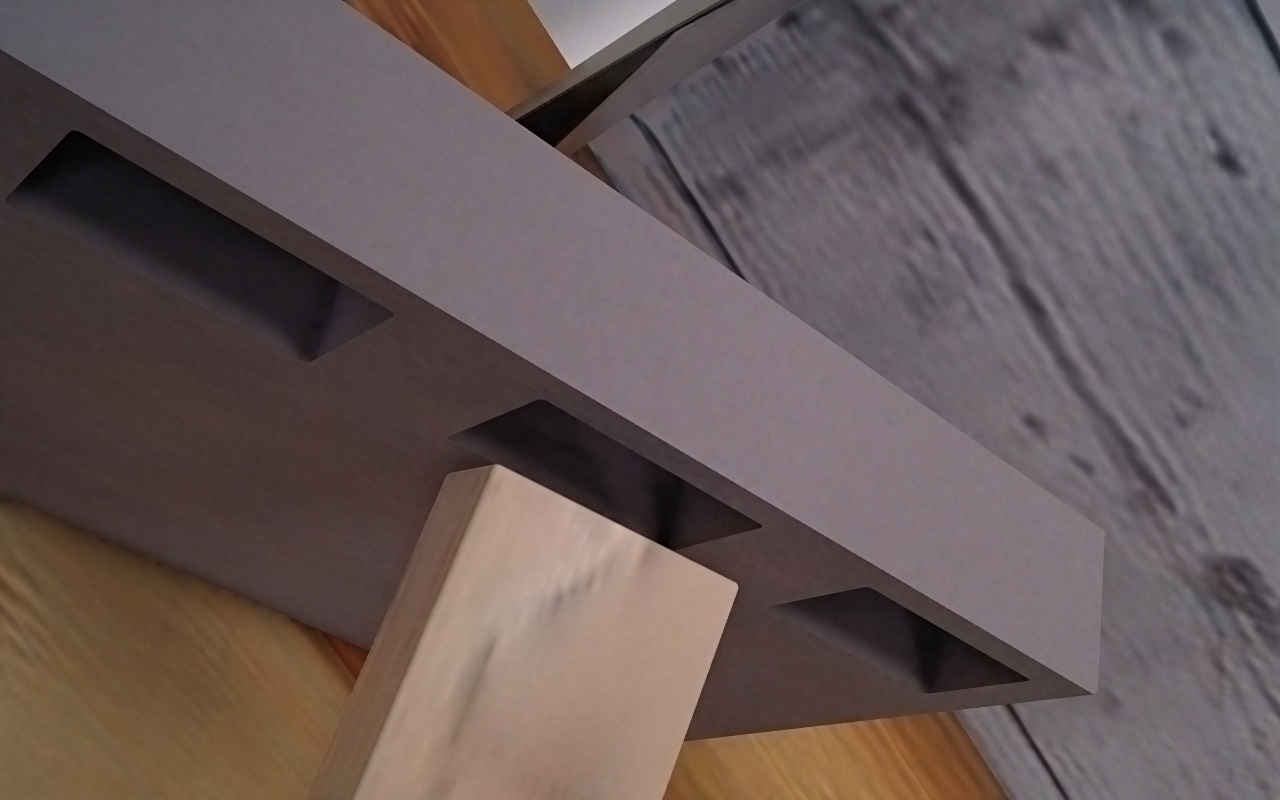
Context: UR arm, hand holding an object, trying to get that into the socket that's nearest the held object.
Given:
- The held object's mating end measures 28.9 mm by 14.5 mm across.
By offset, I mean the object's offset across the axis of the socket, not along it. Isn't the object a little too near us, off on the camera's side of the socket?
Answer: Yes

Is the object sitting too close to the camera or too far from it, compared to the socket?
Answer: Too close

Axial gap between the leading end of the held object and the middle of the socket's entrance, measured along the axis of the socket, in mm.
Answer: 6.0 mm

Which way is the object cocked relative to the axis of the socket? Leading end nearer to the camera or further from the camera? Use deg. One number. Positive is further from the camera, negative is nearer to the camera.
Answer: -11

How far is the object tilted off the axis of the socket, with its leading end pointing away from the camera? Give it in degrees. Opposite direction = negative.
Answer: -11

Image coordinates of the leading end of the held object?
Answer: [593, 526]

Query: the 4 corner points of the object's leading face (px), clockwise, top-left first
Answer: [446, 471], [497, 460], [742, 583], [675, 583]

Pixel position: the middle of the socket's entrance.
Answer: [607, 482]

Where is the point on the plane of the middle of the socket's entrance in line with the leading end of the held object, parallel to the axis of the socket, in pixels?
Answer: [605, 474]

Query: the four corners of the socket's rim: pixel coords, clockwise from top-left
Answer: [445, 437], [541, 398], [765, 526], [662, 553]

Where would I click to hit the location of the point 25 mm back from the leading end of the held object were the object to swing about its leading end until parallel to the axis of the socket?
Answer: [538, 768]

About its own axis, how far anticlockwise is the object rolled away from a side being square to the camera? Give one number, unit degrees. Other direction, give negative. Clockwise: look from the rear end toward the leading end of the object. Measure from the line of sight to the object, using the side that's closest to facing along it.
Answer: -22

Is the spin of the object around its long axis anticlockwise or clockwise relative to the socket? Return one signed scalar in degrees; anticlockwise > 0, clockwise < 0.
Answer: 10

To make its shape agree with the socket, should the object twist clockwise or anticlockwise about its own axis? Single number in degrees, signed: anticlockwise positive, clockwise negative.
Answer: -10

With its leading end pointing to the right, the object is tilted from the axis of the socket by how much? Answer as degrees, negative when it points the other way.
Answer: 9

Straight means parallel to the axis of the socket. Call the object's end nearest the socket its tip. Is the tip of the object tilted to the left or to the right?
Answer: The tip is tilted to the right.
